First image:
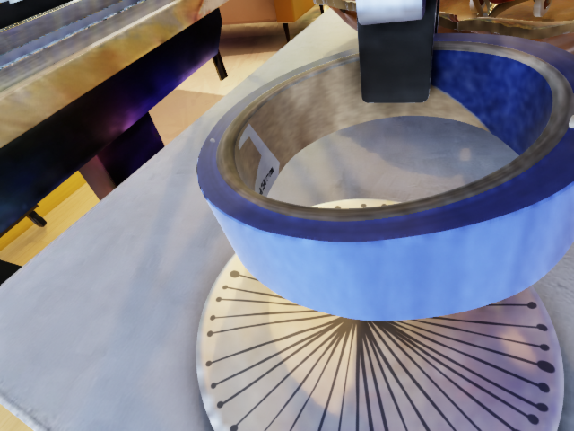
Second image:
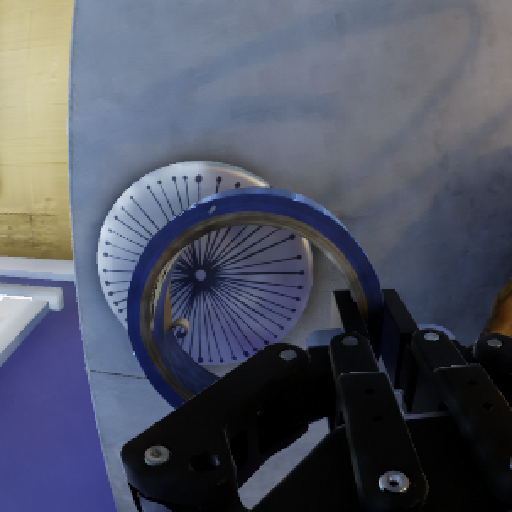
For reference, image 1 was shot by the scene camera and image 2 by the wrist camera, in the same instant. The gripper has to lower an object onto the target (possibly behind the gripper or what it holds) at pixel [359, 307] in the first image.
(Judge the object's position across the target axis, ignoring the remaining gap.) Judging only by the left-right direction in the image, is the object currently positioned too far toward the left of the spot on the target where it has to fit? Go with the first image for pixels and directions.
No
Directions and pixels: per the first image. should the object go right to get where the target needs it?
no
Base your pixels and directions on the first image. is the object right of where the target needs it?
yes
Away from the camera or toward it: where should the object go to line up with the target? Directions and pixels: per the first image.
Toward it
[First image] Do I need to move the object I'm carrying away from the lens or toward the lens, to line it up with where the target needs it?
I need to move it toward the lens.
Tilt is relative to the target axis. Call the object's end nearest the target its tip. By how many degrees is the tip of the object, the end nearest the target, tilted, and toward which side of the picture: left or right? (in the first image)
6.2° to the right
